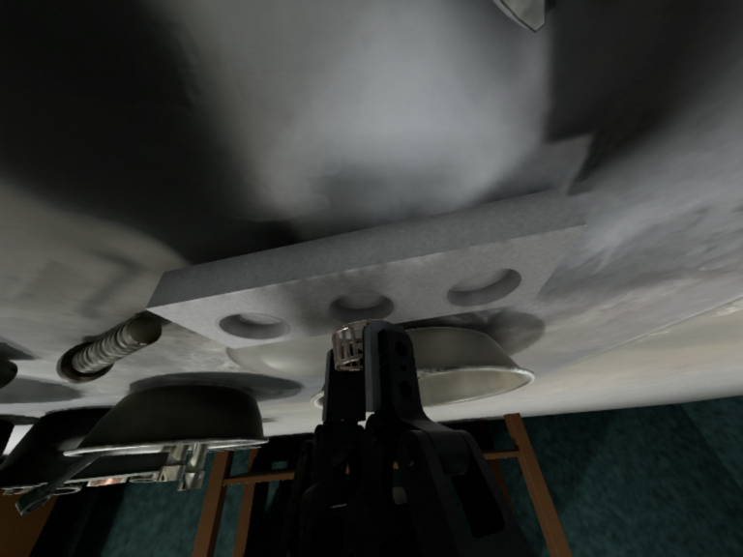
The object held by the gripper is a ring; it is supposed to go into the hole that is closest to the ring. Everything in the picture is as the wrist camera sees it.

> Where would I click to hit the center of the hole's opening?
[361, 309]

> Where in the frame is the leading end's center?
[361, 330]

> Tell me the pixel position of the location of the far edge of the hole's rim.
[362, 323]

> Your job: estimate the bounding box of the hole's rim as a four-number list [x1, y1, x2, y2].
[328, 292, 394, 323]

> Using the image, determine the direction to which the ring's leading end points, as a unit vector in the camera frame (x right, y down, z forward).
[-0.18, -0.86, 0.48]

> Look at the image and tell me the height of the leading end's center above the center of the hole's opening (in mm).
11.6 mm

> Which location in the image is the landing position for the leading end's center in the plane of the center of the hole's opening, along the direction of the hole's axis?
[360, 311]

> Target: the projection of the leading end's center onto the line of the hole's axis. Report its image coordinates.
[362, 329]

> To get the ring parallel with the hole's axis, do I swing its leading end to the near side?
no

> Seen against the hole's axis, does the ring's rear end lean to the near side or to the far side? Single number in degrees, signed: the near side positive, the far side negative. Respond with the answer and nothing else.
-5

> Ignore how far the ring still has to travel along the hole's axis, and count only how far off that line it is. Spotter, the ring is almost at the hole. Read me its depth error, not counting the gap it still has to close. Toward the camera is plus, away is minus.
-2.0 mm

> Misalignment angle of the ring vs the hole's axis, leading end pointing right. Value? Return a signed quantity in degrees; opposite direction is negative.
-6
